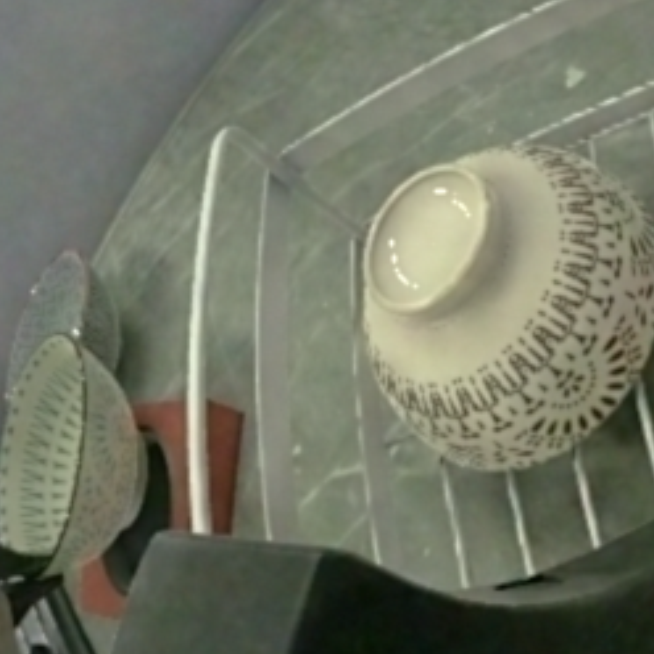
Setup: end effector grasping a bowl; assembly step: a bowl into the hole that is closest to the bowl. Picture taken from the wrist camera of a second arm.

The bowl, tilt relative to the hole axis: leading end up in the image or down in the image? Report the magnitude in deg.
0 degrees
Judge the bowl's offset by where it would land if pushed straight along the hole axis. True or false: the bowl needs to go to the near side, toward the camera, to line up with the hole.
True
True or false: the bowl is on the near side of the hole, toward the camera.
False
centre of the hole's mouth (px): (133, 510)
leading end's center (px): (124, 478)
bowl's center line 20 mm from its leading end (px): (96, 470)
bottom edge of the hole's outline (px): (125, 589)
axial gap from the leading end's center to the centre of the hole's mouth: 1.2 mm
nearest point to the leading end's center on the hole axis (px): (131, 510)
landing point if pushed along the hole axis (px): (126, 478)
